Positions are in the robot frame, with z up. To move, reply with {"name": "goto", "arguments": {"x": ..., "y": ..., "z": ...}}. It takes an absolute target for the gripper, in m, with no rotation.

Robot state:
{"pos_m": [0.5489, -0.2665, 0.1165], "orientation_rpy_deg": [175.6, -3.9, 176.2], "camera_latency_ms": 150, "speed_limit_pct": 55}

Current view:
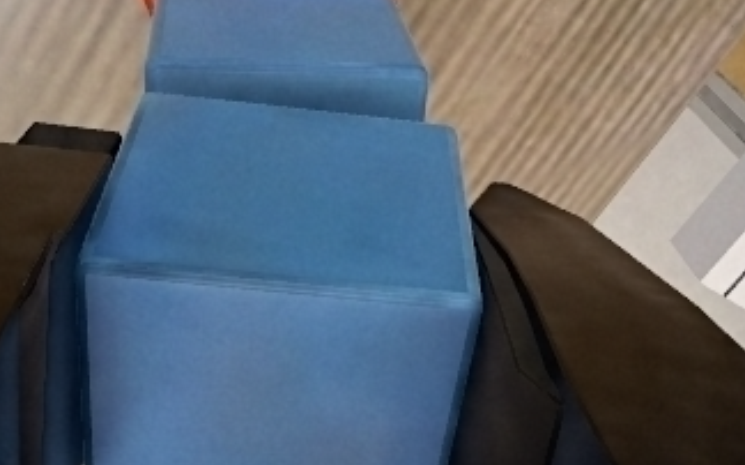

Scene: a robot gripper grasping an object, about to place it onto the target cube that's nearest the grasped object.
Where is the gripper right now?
[0.5489, -0.2665, 0.1165]

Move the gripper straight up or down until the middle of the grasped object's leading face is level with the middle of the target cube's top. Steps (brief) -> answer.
Now at [0.5489, -0.2665, 0.1165]
Move by [0.0000, 0.0000, -0.0061]
x: 0.5489 + 0.0000 = 0.5489
y: -0.2665 + 0.0000 = -0.2665
z: 0.1165 - 0.0061 = 0.1104
So: {"name": "goto", "arguments": {"x": 0.5489, "y": -0.2665, "z": 0.1104}}

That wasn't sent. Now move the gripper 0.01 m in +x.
{"name": "goto", "arguments": {"x": 0.5589, "y": -0.2665, "z": 0.1165}}
